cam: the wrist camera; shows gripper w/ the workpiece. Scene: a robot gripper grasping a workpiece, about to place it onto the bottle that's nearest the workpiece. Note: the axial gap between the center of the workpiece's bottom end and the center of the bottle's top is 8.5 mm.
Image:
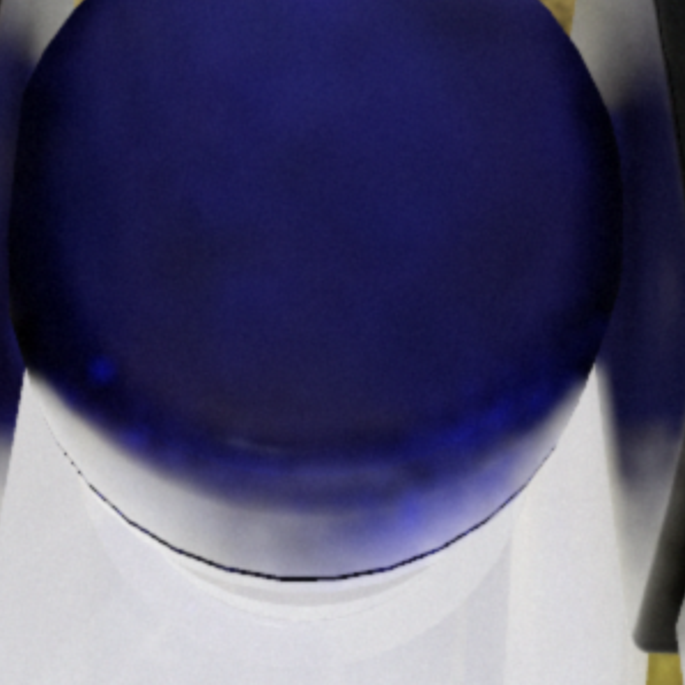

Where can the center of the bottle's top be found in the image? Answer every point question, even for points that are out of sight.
(306, 371)

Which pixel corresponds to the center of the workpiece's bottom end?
(308, 302)

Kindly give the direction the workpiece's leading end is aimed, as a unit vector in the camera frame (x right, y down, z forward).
[-0.01, 0.49, 0.87]

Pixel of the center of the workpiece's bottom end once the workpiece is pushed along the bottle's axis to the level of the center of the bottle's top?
(307, 328)

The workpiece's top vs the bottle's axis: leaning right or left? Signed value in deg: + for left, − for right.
0

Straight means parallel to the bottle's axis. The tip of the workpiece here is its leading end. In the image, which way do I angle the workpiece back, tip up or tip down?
Tip up

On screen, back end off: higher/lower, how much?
Higher, 8°

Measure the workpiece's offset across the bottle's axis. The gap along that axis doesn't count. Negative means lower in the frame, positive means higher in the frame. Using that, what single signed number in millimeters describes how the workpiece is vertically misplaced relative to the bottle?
+3 mm

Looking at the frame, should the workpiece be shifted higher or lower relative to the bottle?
Lower
